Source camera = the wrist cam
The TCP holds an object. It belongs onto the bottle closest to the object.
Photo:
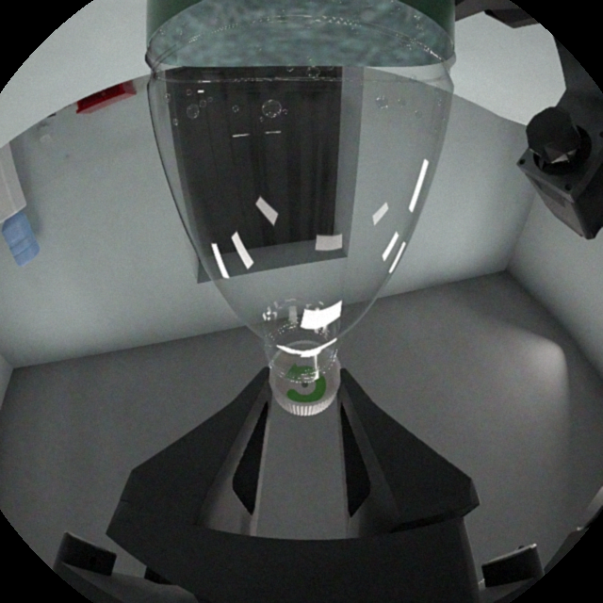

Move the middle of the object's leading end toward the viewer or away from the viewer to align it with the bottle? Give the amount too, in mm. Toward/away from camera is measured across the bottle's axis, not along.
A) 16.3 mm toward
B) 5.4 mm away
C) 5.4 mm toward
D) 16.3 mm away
B
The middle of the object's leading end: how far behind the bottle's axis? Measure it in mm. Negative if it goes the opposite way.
-5.4
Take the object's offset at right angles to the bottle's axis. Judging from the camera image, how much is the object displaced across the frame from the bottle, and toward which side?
1.9 mm toward the right
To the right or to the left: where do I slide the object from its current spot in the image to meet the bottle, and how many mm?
To the left, 1.9 mm
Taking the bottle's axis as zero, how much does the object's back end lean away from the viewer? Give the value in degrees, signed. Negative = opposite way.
6.5
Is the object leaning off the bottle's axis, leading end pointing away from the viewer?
No
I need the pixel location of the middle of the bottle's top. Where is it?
(300, 354)
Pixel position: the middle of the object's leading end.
(304, 371)
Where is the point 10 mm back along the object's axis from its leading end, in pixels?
(304, 380)
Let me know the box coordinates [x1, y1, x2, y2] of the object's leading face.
[267, 340, 342, 406]
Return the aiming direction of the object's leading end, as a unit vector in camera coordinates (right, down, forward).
[-0.01, -0.65, -0.76]
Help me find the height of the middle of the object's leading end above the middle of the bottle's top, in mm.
4.7
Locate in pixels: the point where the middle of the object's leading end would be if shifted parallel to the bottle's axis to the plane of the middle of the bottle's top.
(305, 365)
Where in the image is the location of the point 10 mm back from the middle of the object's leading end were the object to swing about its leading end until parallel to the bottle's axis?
(304, 382)
